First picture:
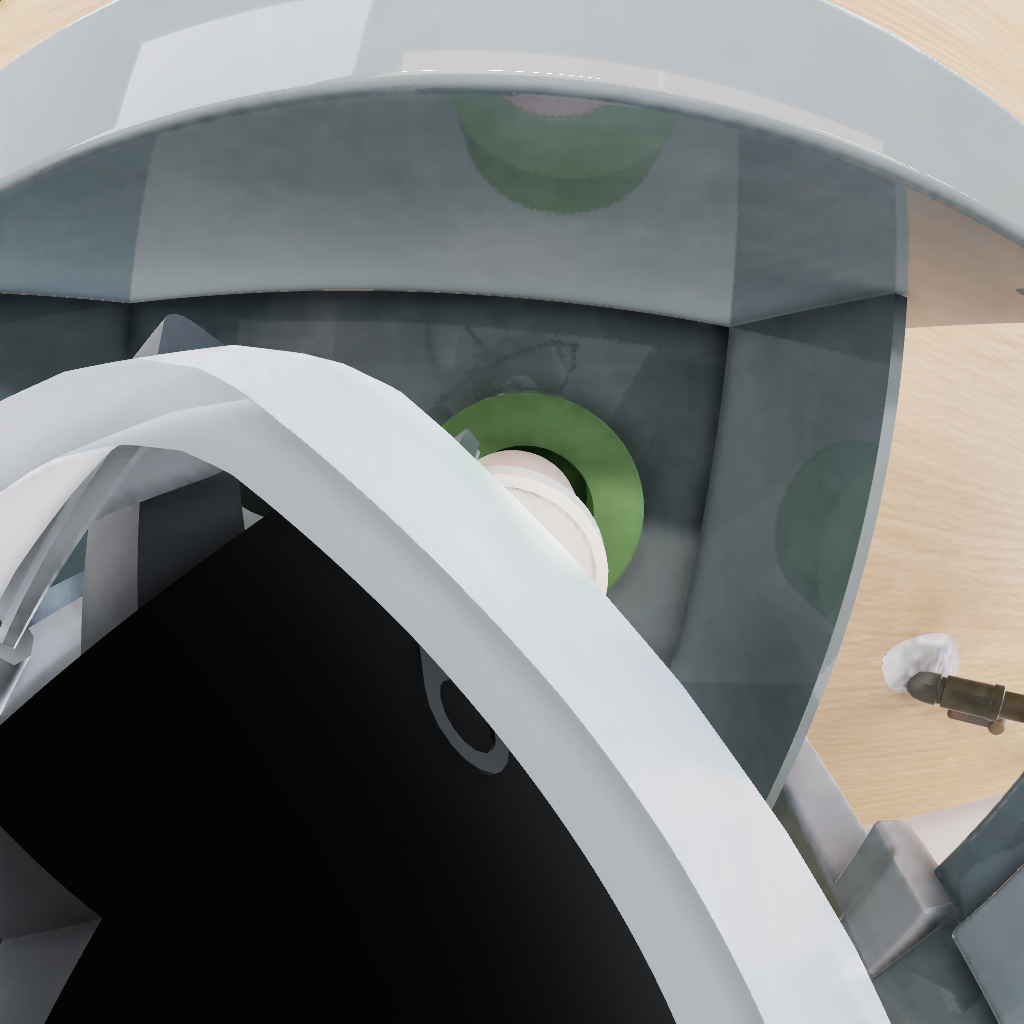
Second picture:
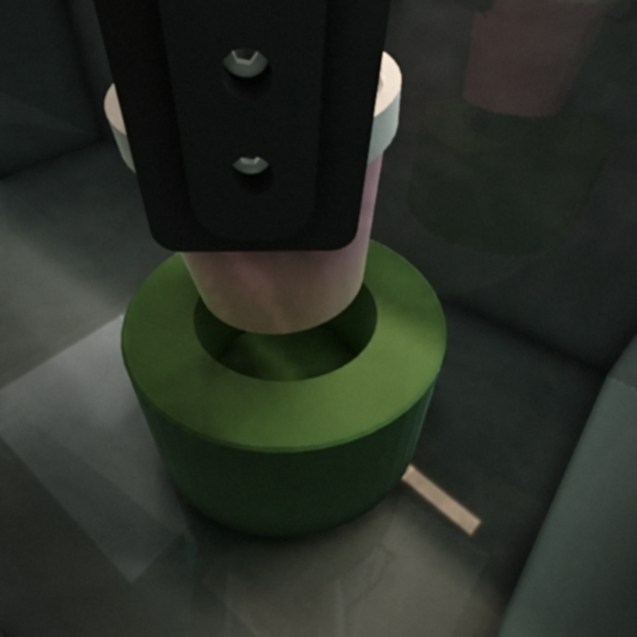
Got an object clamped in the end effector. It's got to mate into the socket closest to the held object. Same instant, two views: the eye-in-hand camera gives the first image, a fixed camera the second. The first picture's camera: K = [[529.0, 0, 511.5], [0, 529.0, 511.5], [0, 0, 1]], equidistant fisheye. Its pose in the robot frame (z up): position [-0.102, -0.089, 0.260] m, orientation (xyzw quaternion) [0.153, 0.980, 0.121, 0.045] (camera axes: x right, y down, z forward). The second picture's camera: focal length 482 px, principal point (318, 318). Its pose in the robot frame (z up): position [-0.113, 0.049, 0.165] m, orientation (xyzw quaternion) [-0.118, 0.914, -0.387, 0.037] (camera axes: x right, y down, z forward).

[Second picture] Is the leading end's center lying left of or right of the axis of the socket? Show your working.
Leading end at (281, 271), socket at (286, 309)
Gap along the axis ≈ 9.5 mm
Pushed straight in, it lands at (282, 298)
Its miss has a component of 3.7 px left
Scale that way ≈ 3.58 px/mm
Offset = 3.7 / 3.58 = 1.0 mm
So: Left

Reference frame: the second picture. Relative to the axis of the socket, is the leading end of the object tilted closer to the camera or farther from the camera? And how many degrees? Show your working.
If it were straight, the object would be seen about 51° from end-on
It's seen about 48° from end-on
Its rear end leans 51 - 48 = 3° closer to the camera, so its leading end points farther from the camera
So: 3° farther

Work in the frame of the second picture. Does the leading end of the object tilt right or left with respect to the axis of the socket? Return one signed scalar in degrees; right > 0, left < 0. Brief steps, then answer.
Leading end at (281, 271)
10 mm back along its center line: (277, 242)
If it were straight, that would be at (280, 240)
The difference has a component of 3.0 px left
At about 3.94 px/mm, that's 3.0 / 3.94 = 0.8 mm
Its rear end leans asin(0.8 / 10) = 5° that way, so its leading end points right
So: +5

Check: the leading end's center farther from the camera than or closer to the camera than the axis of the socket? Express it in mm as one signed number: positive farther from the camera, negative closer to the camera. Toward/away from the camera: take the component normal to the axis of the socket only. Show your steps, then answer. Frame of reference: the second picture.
The second picture: leading end at (281, 271), socket at (286, 309)
The first picture: leading end at (513, 512), socket at (524, 514)
Let g be the gap along the axis, d the offset away from the second picture's camera, and s the offset to the right in the second picture
s ≈ -1.0 mm
In the second picture it looks 10.2 mm out along the axis: 0.73 g + 0.68 d = 10.2
In the first picture it looks -0.3 mm out along the axis: 0.26 g - 0.72 d - 0.65 s = -0.3
Solving: g = 9.5 mm, d = 4.8 mm
So: +4.8

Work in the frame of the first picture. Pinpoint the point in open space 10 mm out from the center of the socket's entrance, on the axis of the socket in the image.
(524, 521)

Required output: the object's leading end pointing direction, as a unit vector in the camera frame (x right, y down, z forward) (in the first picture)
[0.08, -0.34, 0.94]

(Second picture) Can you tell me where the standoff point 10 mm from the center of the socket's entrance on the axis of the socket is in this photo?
(285, 281)

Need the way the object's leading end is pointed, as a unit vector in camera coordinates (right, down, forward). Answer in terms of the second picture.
[0.05, 0.67, 0.74]

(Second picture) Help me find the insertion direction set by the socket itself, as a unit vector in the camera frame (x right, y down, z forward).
[-0.02, 0.72, 0.70]

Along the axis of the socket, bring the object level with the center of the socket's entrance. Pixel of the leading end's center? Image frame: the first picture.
(514, 505)

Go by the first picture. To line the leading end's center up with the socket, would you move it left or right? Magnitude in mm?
3.6 mm right

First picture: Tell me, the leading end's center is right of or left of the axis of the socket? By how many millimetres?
3.6 mm left

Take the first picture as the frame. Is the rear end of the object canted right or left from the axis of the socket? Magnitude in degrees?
1° left

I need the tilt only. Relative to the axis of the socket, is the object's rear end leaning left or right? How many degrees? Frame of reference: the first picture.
1° left
